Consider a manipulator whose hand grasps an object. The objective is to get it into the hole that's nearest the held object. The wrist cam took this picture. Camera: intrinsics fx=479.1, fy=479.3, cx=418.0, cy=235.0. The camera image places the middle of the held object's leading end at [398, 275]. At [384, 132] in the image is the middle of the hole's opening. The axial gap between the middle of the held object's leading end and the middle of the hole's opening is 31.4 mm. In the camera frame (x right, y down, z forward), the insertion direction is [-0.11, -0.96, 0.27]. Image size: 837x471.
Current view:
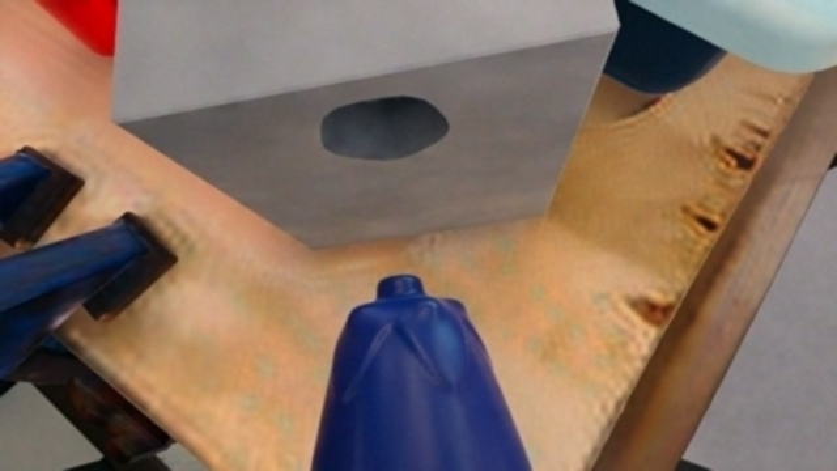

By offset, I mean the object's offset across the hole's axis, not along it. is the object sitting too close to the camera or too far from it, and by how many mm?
too close to the camera, 12.0 mm

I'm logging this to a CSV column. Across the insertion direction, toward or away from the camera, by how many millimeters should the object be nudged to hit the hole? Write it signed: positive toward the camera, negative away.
-12.0

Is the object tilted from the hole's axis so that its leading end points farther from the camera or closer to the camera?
closer

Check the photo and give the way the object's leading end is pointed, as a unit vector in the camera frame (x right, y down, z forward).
[-0.11, -0.97, 0.22]

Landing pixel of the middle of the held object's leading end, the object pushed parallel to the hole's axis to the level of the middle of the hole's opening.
[380, 99]

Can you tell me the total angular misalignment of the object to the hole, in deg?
3°
